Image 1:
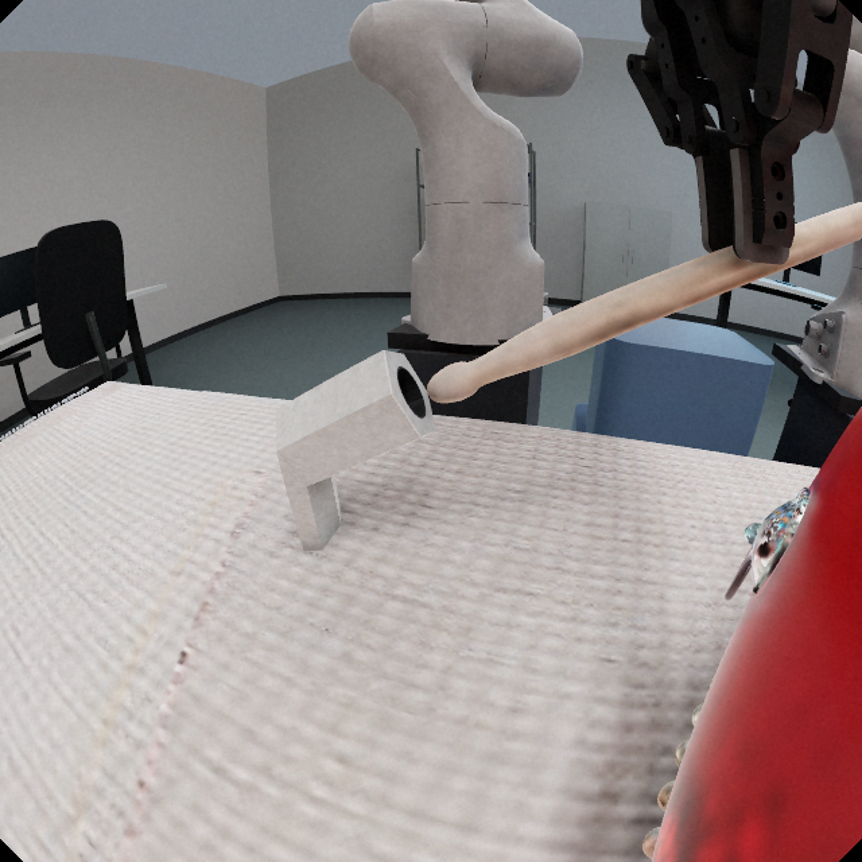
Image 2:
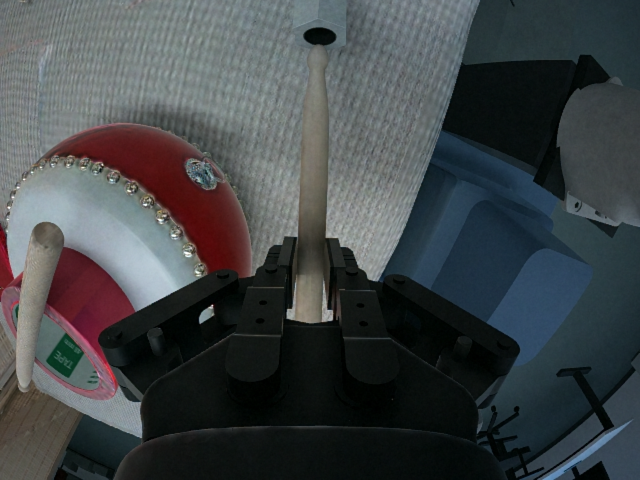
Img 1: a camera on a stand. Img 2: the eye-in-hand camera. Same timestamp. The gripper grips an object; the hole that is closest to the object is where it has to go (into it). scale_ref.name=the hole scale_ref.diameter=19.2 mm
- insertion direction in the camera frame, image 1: [-0.87, 0.38, 0.31]
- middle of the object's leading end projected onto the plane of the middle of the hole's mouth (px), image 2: (319, 39)
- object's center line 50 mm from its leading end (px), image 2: (315, 116)
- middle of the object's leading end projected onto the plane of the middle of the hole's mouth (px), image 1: (416, 400)
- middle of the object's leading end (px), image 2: (318, 45)
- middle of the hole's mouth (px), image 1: (411, 392)

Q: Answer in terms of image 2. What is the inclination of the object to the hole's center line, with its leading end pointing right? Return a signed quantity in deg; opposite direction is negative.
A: -1
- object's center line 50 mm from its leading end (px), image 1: (561, 337)
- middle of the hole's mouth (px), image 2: (319, 36)

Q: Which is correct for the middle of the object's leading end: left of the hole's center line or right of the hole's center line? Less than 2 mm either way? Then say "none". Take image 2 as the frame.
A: none
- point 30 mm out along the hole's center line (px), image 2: (317, 75)
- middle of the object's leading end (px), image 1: (428, 394)

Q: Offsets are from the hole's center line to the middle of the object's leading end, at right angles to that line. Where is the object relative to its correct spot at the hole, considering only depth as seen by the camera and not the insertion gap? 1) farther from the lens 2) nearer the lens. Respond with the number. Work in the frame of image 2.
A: 1

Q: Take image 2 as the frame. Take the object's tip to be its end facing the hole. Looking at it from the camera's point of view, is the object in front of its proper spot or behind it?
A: behind

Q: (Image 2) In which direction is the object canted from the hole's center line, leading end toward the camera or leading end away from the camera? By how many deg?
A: toward, 1 degree

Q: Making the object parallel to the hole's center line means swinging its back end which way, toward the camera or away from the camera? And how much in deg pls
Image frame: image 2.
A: toward, 1 degree
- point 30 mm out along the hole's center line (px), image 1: (488, 356)

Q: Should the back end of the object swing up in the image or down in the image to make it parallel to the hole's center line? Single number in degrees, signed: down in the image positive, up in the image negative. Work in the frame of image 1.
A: -1

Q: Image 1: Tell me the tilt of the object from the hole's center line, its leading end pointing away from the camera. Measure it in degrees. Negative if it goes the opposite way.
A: -1
